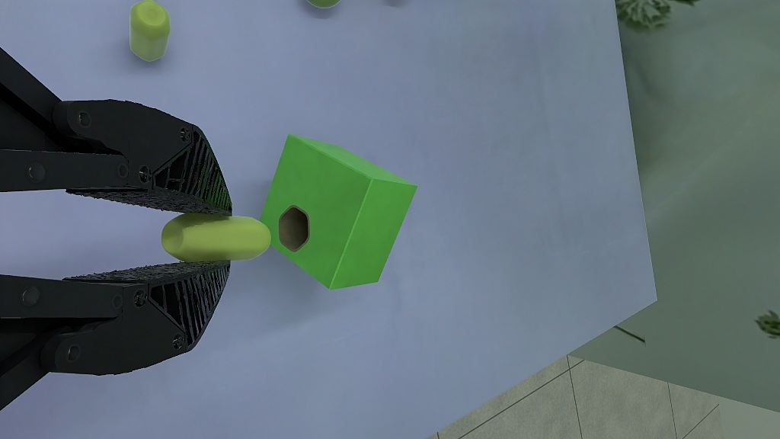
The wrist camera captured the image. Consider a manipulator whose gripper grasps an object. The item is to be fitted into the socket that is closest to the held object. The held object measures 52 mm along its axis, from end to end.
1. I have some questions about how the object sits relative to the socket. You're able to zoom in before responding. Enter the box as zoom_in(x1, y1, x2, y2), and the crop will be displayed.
zoom_in(110, 110, 360, 360)
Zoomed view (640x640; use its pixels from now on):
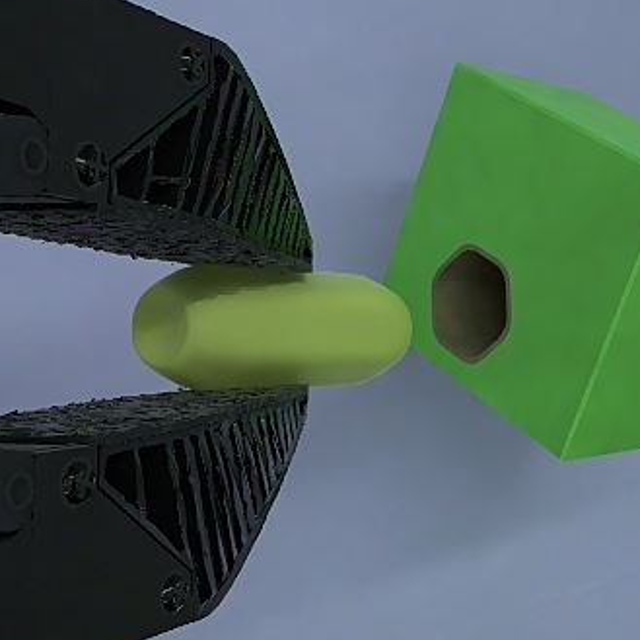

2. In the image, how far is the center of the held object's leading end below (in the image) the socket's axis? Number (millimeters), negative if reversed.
+5

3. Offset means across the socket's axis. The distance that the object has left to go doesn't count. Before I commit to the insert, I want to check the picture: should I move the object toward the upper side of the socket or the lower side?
Move it toward the upper side in the picture.

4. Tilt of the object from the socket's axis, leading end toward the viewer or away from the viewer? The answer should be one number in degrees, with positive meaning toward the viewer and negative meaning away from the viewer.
-10

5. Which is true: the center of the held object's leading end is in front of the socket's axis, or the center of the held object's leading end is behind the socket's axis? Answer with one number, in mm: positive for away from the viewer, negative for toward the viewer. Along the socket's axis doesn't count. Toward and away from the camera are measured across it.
-3

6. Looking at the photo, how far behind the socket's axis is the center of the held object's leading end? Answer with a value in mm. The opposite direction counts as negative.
-3

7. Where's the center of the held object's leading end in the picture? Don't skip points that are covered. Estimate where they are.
(385, 329)

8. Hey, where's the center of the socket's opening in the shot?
(470, 303)

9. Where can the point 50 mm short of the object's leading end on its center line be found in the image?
(172, 326)

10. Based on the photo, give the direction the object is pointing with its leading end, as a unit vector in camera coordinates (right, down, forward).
[0.40, 0.05, 0.92]

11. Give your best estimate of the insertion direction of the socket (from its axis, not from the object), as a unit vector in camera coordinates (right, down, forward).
[0.56, 0.02, 0.83]

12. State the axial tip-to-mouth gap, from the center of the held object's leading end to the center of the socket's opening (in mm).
25 mm

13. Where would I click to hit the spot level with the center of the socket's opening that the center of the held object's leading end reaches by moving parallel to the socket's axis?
(480, 328)

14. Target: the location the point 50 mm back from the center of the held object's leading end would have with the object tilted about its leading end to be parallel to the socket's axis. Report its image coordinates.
(135, 334)

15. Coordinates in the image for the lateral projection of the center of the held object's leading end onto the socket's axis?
(375, 303)

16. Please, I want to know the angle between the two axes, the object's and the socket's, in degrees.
10°
